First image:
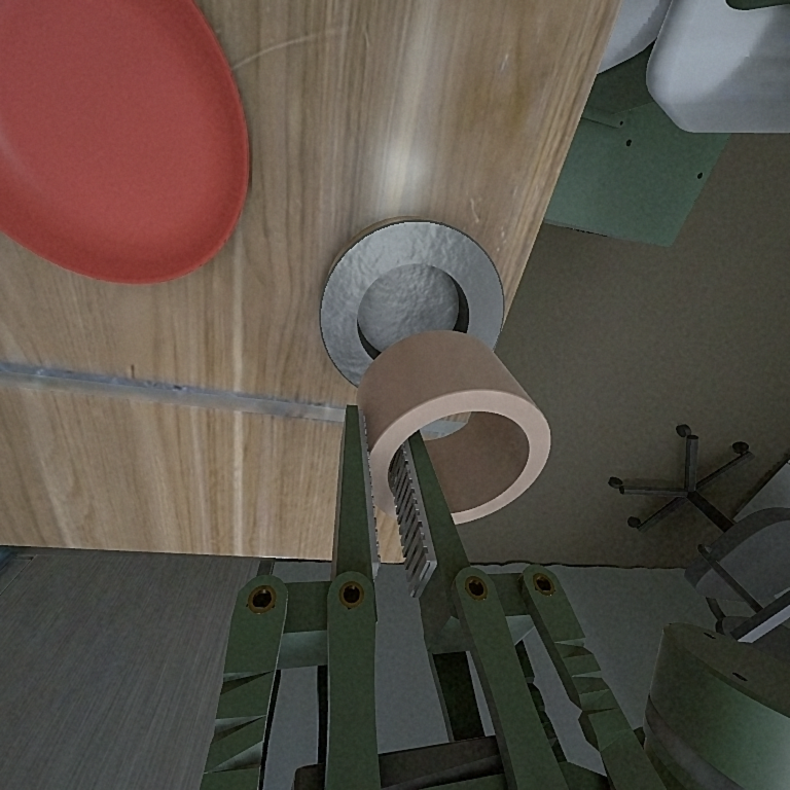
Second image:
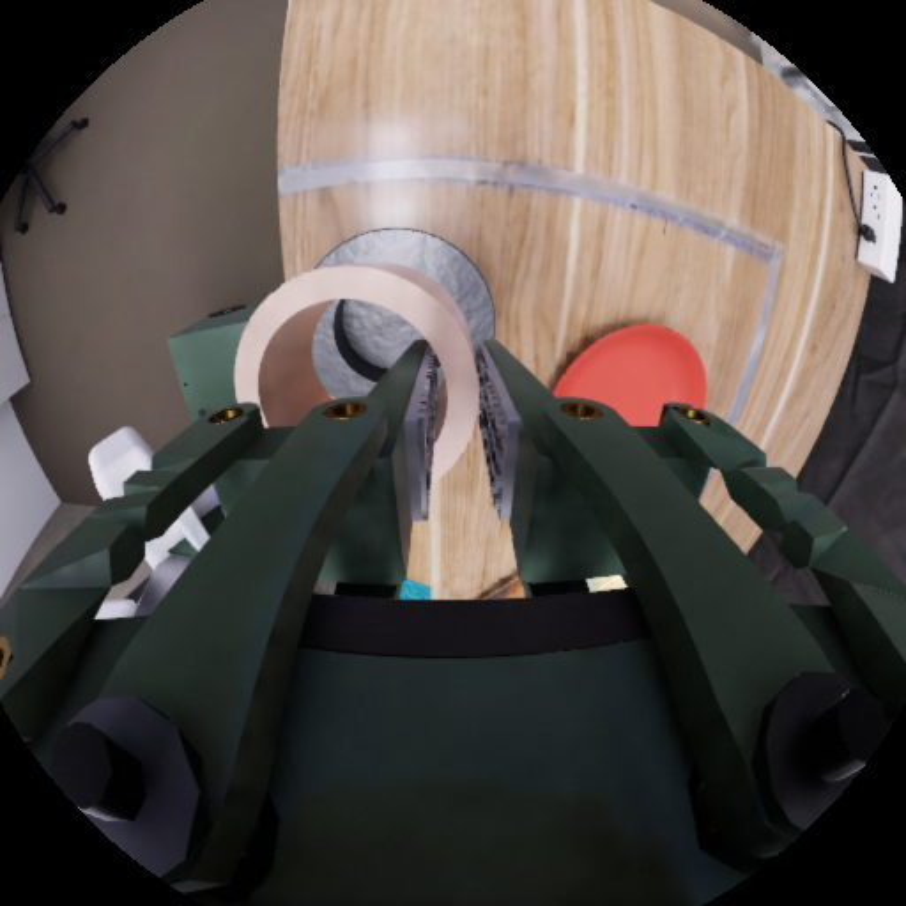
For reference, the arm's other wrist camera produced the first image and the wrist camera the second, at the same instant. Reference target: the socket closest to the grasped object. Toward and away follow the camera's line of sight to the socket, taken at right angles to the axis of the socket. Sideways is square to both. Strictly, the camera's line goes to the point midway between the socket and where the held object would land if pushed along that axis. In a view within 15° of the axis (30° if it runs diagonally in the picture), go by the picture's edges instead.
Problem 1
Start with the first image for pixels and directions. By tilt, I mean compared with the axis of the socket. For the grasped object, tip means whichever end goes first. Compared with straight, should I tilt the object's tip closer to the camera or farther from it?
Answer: Farther from the camera.
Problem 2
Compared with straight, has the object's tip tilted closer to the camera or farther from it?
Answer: Closer to the camera.
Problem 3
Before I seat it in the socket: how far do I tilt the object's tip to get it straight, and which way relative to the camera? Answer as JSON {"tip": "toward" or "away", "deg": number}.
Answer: {"tip": "away", "deg": 6.1}
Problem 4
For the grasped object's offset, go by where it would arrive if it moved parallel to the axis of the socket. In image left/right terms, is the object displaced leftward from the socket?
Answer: Yes
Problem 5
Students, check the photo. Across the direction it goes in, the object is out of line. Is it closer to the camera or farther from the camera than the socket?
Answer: Farther
